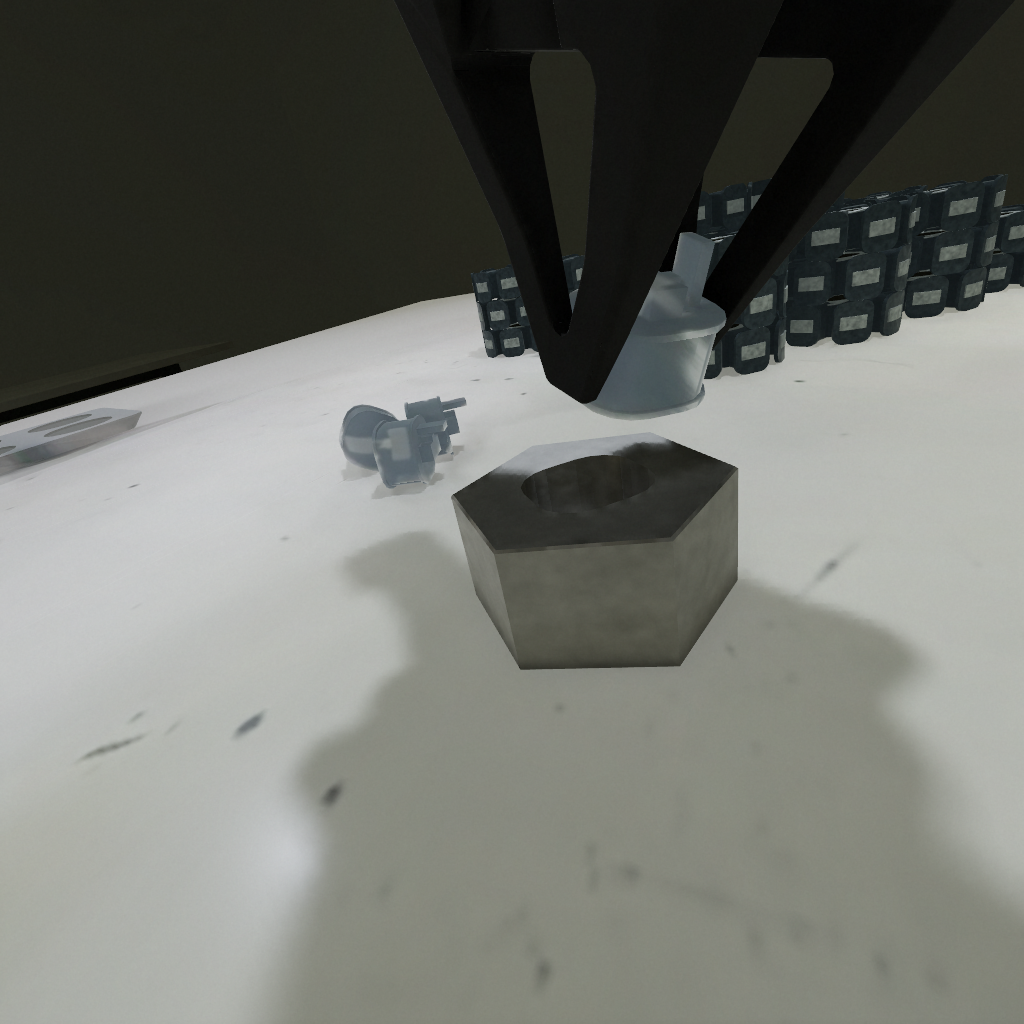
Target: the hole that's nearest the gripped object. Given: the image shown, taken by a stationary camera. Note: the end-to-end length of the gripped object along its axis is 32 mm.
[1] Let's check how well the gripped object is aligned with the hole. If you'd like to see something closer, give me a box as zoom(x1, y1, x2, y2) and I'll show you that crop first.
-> zoom(390, 140, 880, 630)
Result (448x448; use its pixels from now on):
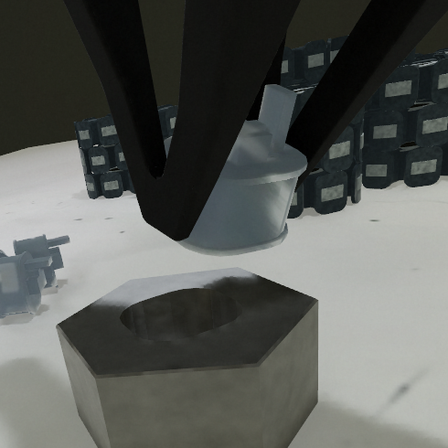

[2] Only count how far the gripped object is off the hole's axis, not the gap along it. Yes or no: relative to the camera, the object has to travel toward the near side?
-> No

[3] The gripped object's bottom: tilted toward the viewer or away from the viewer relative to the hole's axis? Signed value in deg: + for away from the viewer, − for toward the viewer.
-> 14

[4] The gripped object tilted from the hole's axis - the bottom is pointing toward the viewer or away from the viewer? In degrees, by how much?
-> away, 14°

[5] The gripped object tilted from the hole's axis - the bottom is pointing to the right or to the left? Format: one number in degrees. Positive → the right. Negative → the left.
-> -13

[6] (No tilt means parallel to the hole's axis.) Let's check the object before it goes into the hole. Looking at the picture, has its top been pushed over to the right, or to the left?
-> Right
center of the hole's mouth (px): (179, 311)
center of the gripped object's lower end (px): (219, 224)
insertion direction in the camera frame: [0.18, 0.88, 0.44]
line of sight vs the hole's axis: 66°
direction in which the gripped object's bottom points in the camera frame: [-0.02, 0.75, 0.66]

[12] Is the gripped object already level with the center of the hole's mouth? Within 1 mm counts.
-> no
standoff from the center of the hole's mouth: 24.8 mm
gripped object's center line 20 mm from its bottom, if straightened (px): (213, 144)
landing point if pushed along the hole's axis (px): (227, 308)
